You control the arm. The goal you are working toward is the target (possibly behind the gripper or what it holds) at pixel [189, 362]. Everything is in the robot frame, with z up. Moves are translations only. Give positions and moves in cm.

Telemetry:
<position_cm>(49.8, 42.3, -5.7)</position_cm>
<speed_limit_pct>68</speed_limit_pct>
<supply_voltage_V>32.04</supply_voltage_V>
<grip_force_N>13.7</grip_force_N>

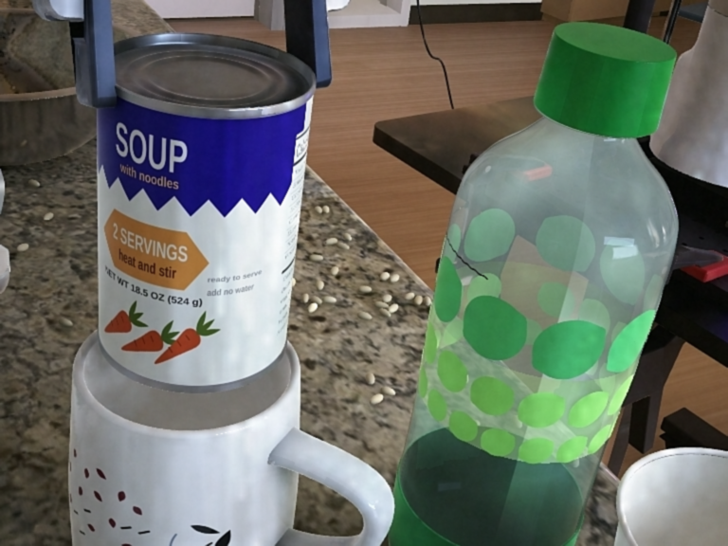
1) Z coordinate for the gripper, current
-5.7 cm
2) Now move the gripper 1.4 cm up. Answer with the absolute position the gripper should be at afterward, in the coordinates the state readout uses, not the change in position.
(49.8, 42.3, -4.3)
